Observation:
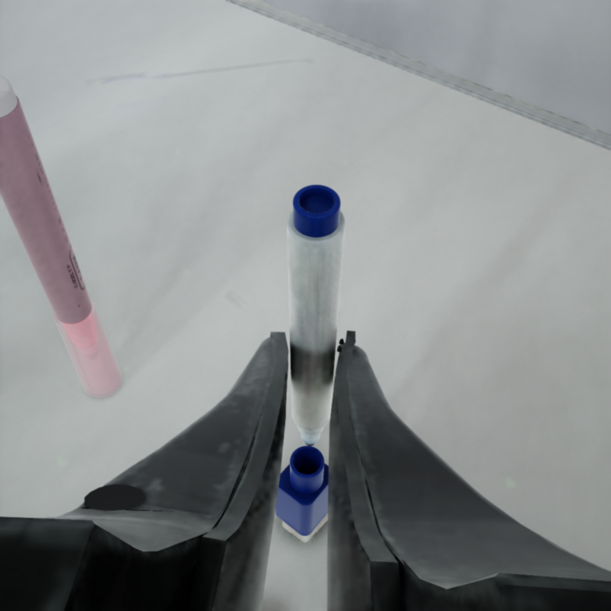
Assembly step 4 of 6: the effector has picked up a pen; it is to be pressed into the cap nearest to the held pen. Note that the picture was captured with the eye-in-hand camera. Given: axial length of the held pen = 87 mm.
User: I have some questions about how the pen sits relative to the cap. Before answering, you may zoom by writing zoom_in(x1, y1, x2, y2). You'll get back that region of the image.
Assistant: zoom_in(250, 390, 370, 510)
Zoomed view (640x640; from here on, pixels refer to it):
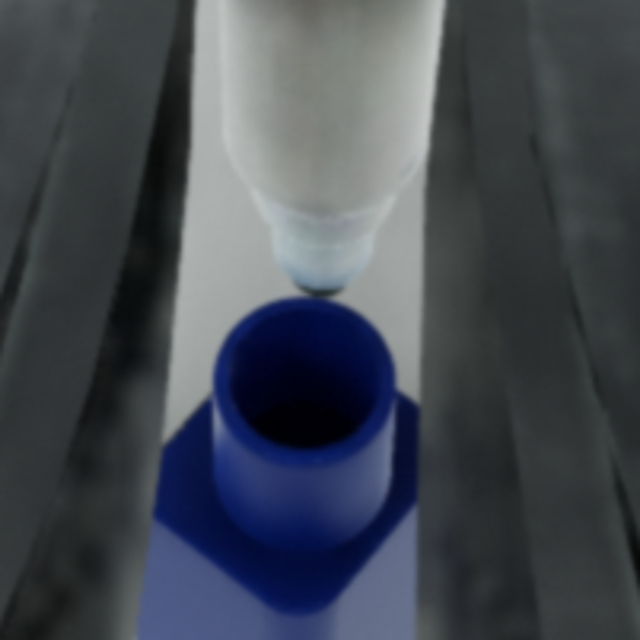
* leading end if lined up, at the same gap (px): (306, 334)
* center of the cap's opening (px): (304, 377)
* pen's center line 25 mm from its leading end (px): (328, 21)
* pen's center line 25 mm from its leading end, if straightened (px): (331, 2)
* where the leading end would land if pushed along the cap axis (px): (320, 321)
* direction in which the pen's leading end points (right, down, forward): [-0.01, 0.60, 0.80]
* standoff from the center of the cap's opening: 5 mm
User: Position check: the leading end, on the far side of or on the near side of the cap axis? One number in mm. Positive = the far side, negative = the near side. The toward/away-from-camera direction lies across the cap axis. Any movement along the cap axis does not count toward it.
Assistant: 3
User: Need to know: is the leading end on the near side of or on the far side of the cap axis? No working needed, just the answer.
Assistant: far side
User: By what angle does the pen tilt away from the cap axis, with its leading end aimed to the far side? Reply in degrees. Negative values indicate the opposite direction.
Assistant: 2.2
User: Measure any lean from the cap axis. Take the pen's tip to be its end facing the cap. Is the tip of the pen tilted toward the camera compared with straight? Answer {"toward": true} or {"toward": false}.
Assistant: {"toward": false}
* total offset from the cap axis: 3 mm
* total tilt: 2.2°
